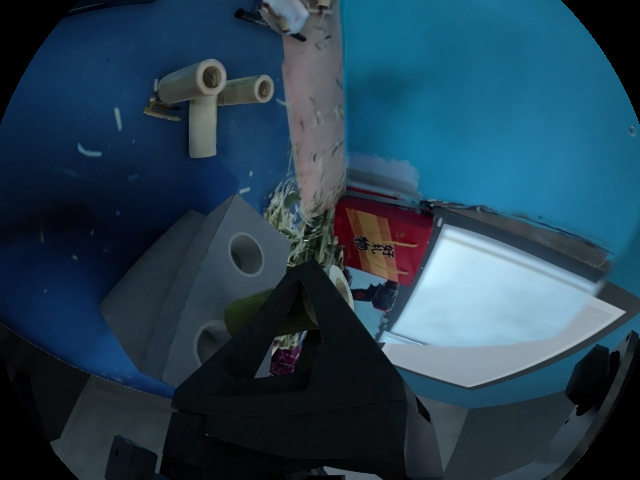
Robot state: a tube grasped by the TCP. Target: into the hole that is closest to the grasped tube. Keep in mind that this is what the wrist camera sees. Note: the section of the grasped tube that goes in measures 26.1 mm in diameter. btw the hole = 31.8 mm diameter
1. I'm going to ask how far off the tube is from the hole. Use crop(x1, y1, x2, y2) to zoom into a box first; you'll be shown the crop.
crop(140, 210, 390, 460)
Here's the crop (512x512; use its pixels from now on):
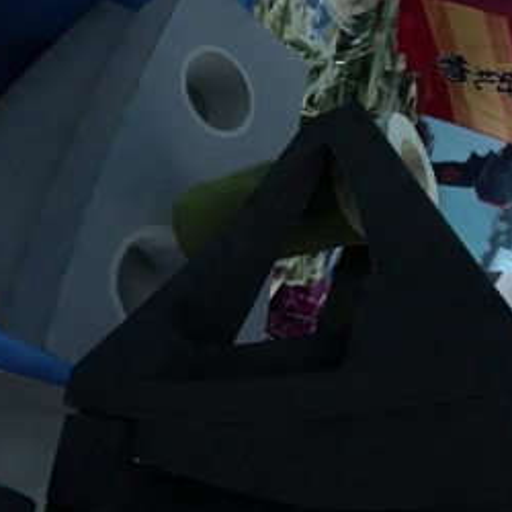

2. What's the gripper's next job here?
Tilt the tube's rear end 2.1° down in the image and 8.2° toward the camera, pivoting on its leading end. Move the tube 15.2 mm down in the image and 8.3 mm toward the camera. Then guide it straight in.
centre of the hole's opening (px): (163, 285)
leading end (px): (206, 227)
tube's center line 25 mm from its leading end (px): (274, 210)
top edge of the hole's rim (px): (154, 232)
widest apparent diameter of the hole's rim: 105 px
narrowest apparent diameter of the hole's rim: 88 px
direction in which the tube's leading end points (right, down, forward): [-0.87, 0.36, 0.32]
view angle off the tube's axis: 46.3°
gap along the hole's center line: 15.0 mm
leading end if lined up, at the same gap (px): (192, 284)
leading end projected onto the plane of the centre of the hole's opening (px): (177, 233)
